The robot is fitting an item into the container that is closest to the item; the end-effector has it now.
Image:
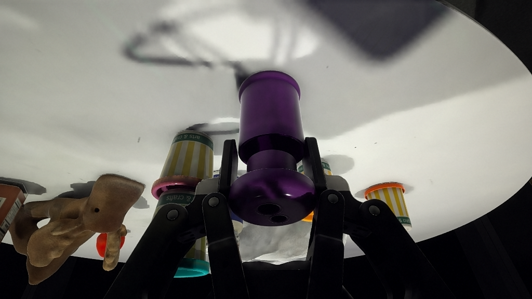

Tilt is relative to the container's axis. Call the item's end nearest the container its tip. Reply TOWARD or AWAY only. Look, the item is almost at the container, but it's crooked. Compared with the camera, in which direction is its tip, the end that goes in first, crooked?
AWAY

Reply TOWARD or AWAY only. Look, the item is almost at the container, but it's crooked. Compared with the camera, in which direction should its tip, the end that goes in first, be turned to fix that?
TOWARD

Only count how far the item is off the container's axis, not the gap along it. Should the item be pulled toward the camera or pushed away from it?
pushed

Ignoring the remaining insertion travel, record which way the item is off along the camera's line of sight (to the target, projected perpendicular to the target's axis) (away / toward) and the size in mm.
Toward, 4.9 mm
